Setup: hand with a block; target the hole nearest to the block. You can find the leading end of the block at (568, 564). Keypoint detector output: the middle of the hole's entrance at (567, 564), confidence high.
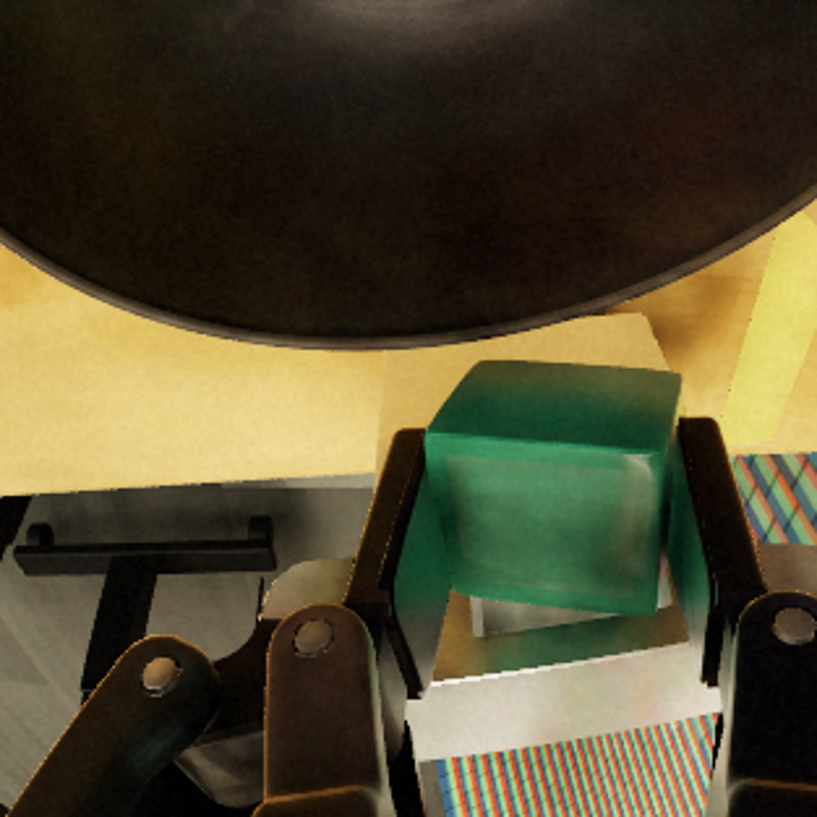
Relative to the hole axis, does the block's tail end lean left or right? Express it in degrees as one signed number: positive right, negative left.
1
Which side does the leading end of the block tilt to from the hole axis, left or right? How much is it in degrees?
1 deg left
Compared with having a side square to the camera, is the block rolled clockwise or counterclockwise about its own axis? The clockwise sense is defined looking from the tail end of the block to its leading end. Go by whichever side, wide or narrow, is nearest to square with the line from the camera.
clockwise
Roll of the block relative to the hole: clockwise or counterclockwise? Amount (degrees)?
19 deg clockwise
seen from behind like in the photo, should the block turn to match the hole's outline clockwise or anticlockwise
anticlockwise
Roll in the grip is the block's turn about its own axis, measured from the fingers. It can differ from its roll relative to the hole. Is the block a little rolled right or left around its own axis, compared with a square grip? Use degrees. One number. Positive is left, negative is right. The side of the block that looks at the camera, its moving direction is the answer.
10
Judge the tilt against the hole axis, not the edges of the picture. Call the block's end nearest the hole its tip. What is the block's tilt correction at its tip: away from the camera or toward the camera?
The tip needs 10° away from the camera.
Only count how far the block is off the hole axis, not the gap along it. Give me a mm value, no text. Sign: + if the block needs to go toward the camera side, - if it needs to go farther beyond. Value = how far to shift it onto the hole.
-3
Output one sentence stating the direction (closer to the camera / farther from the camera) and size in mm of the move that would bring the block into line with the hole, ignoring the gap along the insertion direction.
Move it 3 mm farther from the camera.
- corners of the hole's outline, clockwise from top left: (463, 526), (648, 501), (682, 604), (473, 637)
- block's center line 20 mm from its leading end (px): (565, 472)
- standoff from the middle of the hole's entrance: 4 mm
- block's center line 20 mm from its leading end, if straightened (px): (564, 486)
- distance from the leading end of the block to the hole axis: 3 mm
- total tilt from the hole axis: 10 deg
